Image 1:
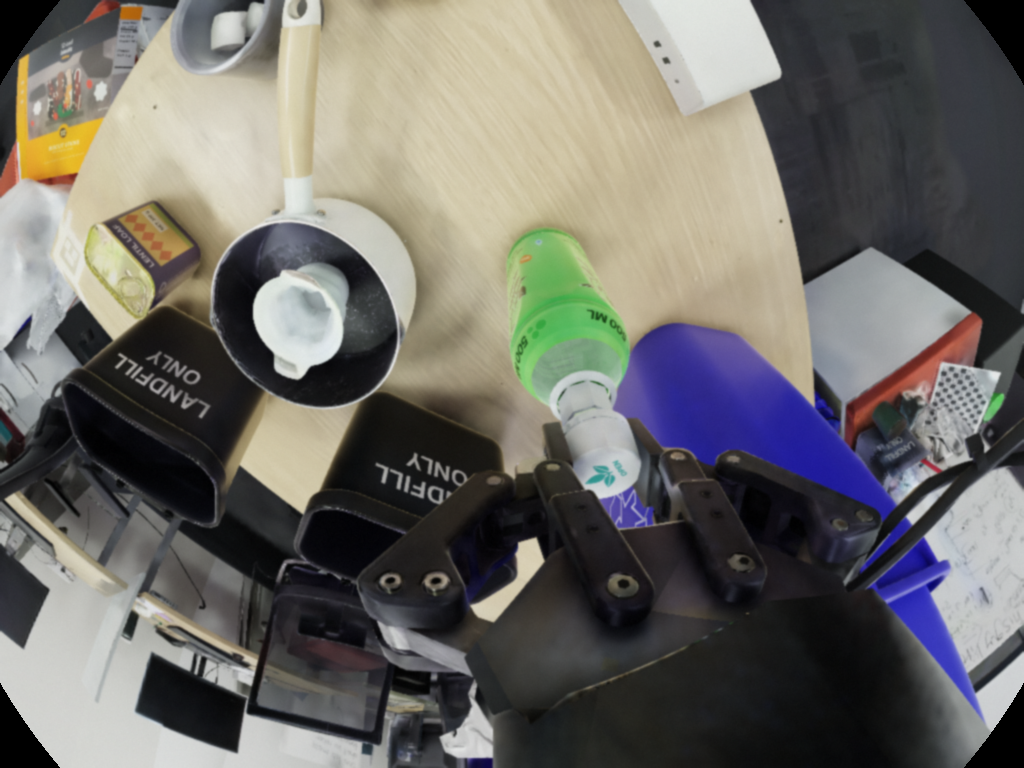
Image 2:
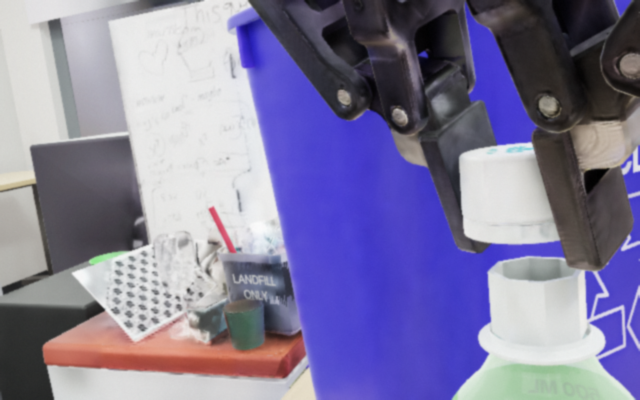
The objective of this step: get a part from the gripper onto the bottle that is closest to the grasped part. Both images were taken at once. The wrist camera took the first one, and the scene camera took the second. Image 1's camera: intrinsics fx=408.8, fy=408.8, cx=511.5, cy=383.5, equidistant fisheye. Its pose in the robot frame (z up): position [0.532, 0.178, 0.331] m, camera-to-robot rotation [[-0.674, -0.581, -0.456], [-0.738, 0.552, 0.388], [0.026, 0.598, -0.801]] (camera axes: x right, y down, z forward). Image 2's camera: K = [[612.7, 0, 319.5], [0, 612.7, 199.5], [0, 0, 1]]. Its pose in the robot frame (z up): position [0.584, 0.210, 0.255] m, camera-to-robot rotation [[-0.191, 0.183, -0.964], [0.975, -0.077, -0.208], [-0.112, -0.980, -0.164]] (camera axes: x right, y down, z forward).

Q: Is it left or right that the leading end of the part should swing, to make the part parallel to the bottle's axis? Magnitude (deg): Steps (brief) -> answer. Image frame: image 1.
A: Leading end at [593, 436]
20 mm back along its center line: [603, 474]
If it were straight, that would be at [603, 474]
The difference has a component of 0.4 px right
At about 2.72 px/mm, that's 0.4 / 2.72 = 0.1 mm
Its back end leans asin(0.1 / 20) = 0° that way
Answer: 0°
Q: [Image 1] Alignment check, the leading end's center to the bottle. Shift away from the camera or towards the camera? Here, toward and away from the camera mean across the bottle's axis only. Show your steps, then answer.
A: Image 1: leading end at [593, 436], bottle at [590, 427]
Image 2: leading end at [523, 230], bottle at [535, 268]
Let g be the gap along the axis, d the offset away from image 1's camera, and s the offset to the right in image 1
s ≈ 0.5 mm
In image 1 it looks 4.1 mm out along the axis: 0.7 g + 0.71 d = 4.1
In image 2 it looks 9.9 mm out along the axis: 0.96 g + 0.28 d + 0.09 s = 9.9
Solving: g = 12.0 mm, d = -6.1 mm
Answer: away
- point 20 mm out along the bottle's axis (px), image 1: [598, 460]
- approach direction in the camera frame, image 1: [-0.03, -0.60, 0.80]
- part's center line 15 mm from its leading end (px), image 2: [519, 172]
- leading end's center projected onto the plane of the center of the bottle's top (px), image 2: [526, 275]
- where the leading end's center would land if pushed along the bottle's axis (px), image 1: [588, 416]
